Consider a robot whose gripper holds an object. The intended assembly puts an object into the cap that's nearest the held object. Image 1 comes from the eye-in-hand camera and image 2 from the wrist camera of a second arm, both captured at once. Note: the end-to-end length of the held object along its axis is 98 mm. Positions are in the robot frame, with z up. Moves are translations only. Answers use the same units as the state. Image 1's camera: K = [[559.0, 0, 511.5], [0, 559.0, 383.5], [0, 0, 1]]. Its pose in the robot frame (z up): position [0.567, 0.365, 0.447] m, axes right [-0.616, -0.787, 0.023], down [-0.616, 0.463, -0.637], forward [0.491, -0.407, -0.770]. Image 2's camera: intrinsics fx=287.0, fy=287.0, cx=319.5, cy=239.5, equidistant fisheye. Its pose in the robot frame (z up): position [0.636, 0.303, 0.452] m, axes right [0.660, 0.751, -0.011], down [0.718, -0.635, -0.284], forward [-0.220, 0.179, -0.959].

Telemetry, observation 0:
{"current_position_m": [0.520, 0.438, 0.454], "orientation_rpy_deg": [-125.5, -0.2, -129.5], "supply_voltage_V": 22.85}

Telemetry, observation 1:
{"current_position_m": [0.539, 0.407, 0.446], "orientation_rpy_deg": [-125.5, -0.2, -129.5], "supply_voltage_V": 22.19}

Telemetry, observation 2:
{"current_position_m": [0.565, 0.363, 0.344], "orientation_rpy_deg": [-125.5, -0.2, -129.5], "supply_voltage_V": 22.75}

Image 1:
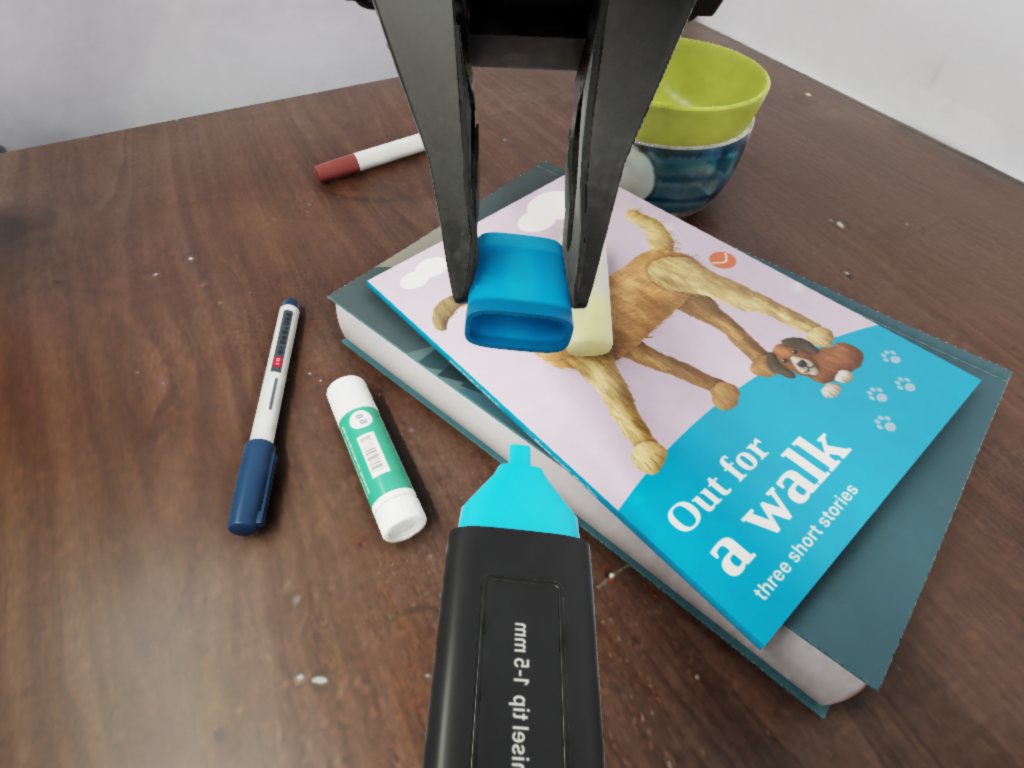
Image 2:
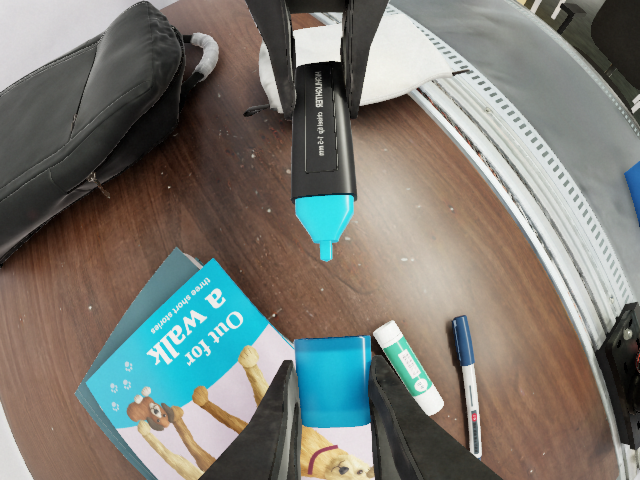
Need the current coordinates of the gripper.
[0.565, 0.363, 0.344]
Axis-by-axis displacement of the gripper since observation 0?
[0.045, -0.075, -0.110]
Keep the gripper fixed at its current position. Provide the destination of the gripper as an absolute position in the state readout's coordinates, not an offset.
[0.565, 0.363, 0.344]
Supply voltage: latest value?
22.75 V
